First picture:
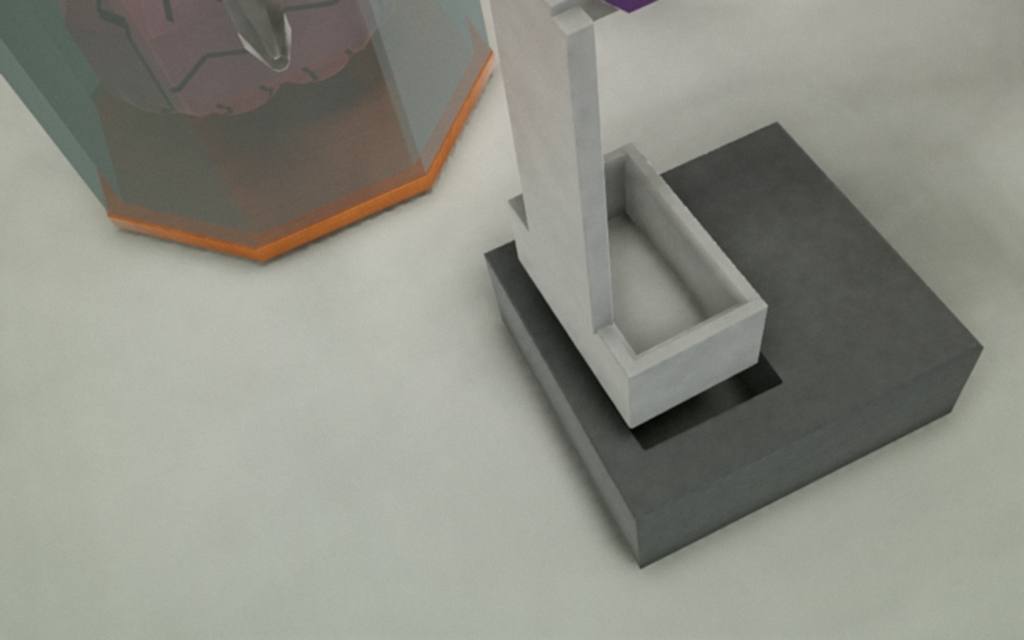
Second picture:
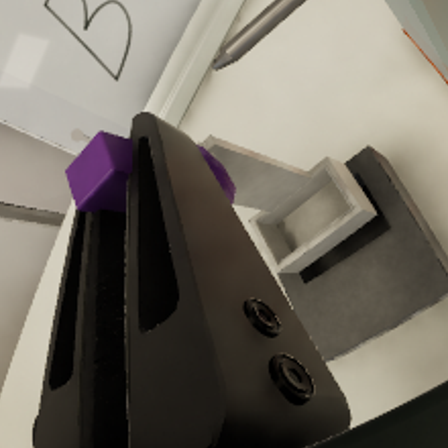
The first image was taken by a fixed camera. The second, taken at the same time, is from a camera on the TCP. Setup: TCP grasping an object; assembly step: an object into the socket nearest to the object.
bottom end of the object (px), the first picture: (632, 308)
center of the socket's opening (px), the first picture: (651, 324)
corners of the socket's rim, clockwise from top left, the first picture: (532, 272), (659, 214), (783, 382), (640, 452)
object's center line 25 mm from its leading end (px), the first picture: (629, 211)
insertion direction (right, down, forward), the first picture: [0.14, 0.54, 0.83]
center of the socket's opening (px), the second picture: (331, 228)
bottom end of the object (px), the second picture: (321, 219)
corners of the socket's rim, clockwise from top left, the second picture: (277, 228), (357, 170), (391, 228), (305, 284)
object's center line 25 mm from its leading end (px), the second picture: (289, 213)
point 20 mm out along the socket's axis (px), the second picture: (308, 223)
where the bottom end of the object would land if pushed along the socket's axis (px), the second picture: (328, 221)
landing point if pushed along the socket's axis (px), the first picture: (633, 329)
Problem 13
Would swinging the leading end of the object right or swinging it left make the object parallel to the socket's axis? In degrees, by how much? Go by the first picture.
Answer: 1° right
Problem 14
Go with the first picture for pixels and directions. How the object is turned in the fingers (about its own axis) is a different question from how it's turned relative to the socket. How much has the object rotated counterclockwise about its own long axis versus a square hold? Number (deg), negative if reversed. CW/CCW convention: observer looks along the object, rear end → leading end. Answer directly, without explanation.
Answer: 1
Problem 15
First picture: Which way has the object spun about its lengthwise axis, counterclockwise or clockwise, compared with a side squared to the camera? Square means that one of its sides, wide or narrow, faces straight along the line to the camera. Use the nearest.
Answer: counterclockwise
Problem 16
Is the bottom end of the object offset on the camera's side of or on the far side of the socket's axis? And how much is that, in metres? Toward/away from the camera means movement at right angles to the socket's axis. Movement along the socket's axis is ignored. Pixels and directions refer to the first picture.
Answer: 0.0009 m to the camera's side
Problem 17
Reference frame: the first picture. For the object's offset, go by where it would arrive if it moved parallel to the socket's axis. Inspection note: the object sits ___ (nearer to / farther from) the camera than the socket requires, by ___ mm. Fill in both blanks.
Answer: Nearer to, 0.9 mm
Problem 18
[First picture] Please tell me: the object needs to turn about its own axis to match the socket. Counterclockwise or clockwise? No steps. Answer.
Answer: clockwise
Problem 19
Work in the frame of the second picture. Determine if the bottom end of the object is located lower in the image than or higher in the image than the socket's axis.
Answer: higher
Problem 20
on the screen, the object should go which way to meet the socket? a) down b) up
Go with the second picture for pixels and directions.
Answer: a
